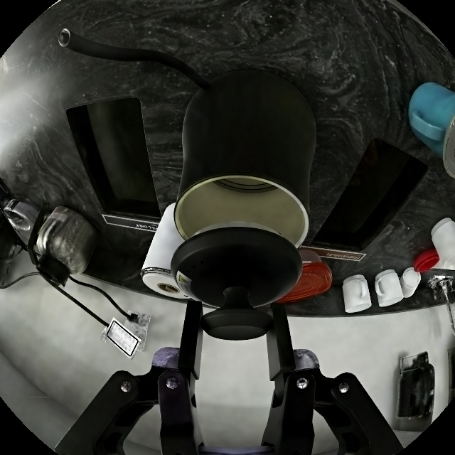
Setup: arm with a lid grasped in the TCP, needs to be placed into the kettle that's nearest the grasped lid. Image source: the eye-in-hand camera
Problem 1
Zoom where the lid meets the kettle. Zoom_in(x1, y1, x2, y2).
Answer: zoom_in(130, 140, 370, 380)
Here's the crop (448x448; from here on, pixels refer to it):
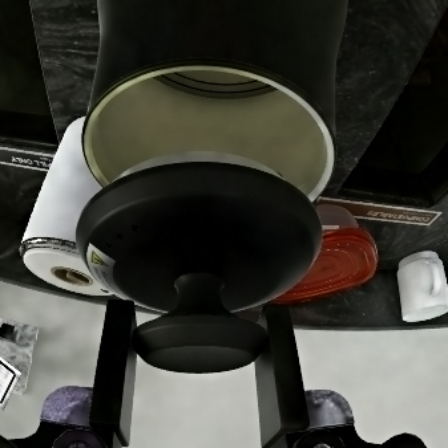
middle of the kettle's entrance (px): x=206, y=170
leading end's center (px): x=198, y=225
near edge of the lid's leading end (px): x=205, y=149
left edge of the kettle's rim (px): x=90, y=158
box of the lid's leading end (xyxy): [98, 149, 298, 274]
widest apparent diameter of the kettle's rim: 238 px
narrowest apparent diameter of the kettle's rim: 156 px
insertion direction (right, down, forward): [0.12, -0.77, 0.63]
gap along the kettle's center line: 9 mm
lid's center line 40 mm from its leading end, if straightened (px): x=185, y=340
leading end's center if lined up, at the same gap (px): x=204, y=193
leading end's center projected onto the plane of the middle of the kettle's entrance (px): x=201, y=203

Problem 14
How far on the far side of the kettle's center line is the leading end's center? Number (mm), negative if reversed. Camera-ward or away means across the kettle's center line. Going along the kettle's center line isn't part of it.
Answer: 19

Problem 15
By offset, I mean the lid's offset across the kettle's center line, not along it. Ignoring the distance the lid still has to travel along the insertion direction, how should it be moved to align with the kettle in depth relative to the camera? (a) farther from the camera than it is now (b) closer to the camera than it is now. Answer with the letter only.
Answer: b

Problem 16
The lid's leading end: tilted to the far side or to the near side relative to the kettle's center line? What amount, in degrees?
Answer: far side, 7 degrees

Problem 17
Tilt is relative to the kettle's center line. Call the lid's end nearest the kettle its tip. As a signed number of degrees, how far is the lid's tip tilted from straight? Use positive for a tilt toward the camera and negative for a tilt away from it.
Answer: -7°

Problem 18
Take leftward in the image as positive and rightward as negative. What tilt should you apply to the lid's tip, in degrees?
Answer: -5°

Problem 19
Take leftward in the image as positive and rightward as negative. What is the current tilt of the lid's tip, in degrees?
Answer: 5°
